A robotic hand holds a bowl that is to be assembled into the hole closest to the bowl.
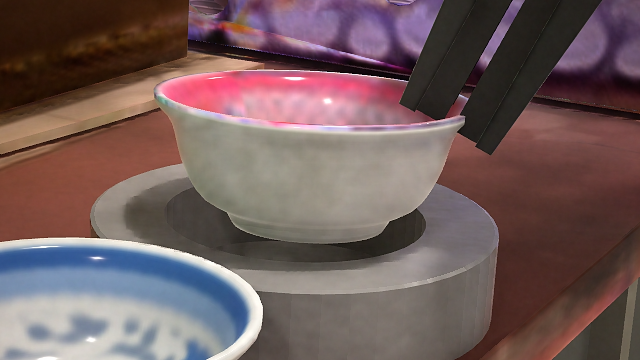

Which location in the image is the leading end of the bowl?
(307, 223)

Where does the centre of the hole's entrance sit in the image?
(295, 215)

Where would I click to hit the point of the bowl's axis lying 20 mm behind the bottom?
(311, 151)

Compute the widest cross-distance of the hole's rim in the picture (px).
262

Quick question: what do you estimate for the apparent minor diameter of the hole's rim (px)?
86

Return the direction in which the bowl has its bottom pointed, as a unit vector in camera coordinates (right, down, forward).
[-0.05, 0.97, 0.22]

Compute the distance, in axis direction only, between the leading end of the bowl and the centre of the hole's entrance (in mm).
2.8

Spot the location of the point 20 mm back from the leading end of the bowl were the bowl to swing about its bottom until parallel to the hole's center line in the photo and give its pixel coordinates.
(311, 153)

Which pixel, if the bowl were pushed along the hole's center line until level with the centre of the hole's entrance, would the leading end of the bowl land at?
(307, 233)

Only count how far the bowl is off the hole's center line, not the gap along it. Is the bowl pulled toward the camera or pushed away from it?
pulled

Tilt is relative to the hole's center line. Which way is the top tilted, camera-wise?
Away from the camera.
